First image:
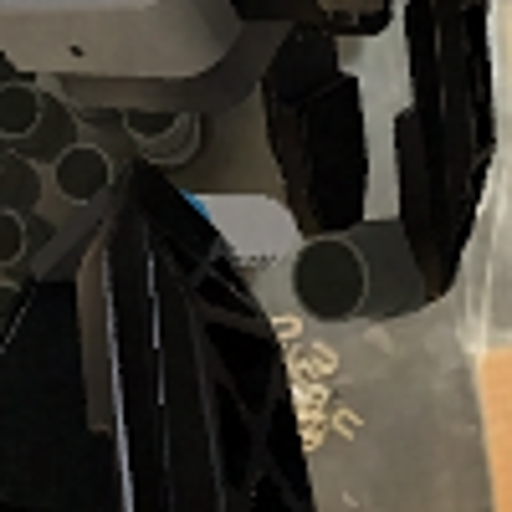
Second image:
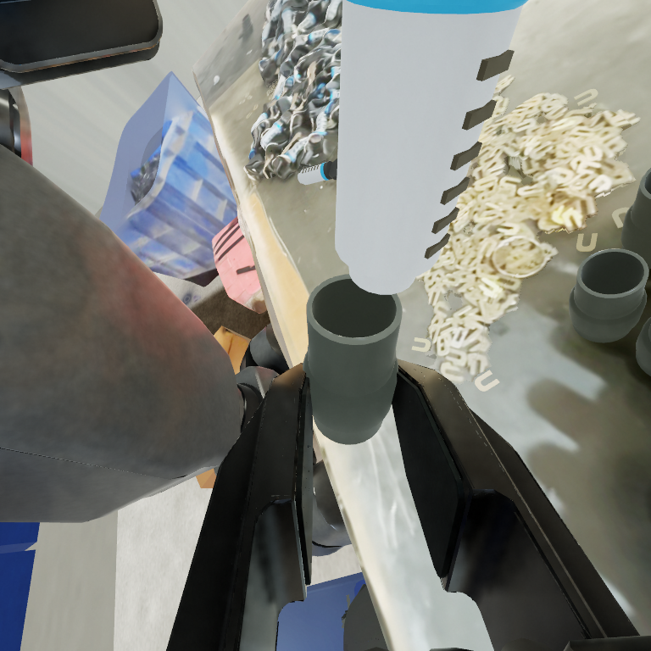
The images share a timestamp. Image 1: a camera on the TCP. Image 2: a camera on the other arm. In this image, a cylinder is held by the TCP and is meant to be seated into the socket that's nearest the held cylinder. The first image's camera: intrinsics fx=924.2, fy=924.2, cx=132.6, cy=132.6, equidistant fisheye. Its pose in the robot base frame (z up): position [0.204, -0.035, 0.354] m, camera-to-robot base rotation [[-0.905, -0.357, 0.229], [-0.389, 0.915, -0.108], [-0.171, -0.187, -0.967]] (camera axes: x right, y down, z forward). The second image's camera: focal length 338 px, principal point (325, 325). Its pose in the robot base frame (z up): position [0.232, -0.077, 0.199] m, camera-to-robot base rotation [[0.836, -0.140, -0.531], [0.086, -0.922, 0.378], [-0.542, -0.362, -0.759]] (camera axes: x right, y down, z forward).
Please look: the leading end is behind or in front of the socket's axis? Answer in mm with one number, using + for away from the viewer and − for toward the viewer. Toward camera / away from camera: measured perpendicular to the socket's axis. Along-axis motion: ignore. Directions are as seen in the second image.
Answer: -11

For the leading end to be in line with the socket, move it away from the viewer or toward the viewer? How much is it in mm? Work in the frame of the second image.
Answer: away, 11 mm

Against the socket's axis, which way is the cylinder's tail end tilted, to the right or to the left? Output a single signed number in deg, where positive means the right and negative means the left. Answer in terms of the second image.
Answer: 2.5

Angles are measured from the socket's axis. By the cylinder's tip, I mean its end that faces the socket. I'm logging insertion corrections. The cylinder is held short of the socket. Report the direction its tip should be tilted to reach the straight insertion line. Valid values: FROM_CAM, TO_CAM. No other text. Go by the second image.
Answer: TO_CAM
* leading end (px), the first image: (277, 231)
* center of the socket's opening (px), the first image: (327, 279)
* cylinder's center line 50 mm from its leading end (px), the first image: (103, 234)
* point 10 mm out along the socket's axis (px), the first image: (303, 284)
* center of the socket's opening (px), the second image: (354, 304)
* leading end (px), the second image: (381, 271)
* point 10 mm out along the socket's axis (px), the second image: (355, 267)
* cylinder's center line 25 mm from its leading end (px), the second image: (417, 70)
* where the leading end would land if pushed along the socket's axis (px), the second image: (373, 347)
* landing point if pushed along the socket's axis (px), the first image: (323, 225)

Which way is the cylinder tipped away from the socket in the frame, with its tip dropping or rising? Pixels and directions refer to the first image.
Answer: dropping

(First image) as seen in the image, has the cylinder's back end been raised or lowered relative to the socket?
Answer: it's been raised.
